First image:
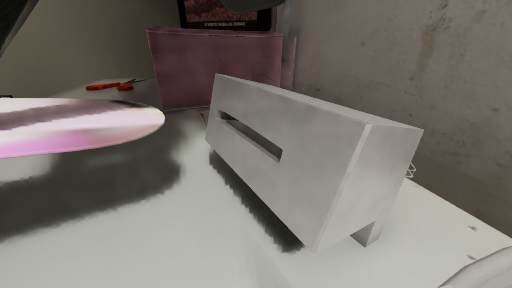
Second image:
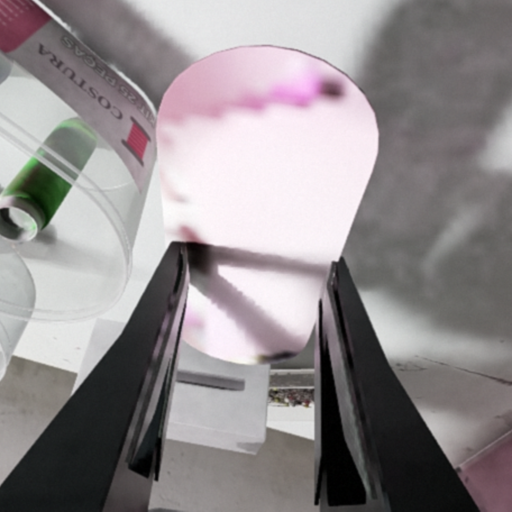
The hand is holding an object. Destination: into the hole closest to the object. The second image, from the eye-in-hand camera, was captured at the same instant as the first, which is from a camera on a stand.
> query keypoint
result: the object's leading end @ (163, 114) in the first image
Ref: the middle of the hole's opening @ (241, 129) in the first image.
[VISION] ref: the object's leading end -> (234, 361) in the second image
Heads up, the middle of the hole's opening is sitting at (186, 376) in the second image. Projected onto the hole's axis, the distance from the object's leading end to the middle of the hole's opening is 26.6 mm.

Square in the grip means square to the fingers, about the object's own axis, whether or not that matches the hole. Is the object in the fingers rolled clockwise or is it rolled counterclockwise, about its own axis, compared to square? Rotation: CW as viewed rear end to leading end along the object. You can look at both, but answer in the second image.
clockwise
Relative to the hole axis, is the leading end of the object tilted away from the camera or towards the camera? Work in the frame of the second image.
towards
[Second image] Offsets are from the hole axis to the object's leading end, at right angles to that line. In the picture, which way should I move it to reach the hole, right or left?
left
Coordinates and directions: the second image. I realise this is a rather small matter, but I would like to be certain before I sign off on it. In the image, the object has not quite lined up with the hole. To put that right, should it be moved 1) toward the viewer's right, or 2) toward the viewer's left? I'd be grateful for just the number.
2
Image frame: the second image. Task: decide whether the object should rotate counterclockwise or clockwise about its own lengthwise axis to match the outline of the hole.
counterclockwise
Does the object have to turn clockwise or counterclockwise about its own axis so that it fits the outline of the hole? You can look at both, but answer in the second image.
counterclockwise
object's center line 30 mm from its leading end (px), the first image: (63, 118)
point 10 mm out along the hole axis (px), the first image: (220, 128)
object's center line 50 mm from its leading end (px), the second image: (243, 290)
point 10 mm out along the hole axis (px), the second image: (186, 369)
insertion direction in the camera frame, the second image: [-0.02, 0.63, 0.78]
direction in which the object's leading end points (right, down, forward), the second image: [-0.02, 0.71, 0.70]
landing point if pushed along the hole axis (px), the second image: (230, 381)
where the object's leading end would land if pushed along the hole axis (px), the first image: (222, 118)
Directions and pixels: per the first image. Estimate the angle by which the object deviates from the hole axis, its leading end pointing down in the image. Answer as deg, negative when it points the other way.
-6.7
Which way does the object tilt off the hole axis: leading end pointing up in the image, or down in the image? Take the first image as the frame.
up
